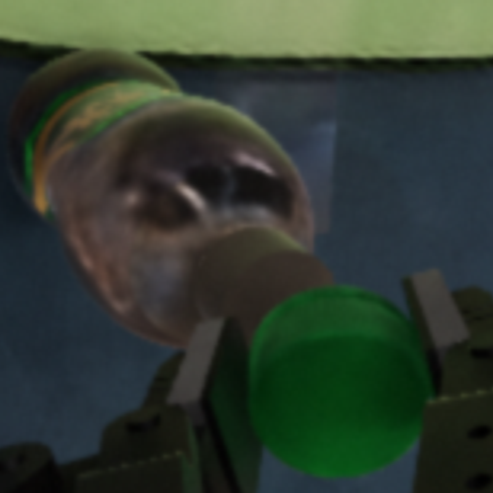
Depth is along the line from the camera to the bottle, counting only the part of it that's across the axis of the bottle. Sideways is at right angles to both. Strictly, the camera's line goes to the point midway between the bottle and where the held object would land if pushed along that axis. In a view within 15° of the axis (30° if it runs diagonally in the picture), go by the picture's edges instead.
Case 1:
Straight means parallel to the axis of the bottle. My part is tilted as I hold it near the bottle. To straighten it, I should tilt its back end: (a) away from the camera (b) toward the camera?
a
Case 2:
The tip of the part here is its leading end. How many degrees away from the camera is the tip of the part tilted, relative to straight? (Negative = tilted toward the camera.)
17°
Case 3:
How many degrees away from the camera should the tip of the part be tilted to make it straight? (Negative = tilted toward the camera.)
-17°
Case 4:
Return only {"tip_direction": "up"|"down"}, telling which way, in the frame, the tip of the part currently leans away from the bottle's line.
{"tip_direction": "up"}
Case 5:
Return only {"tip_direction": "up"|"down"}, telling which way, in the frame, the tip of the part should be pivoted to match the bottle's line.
{"tip_direction": "down"}
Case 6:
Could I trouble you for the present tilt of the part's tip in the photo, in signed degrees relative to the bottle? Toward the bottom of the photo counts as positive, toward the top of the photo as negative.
-20°
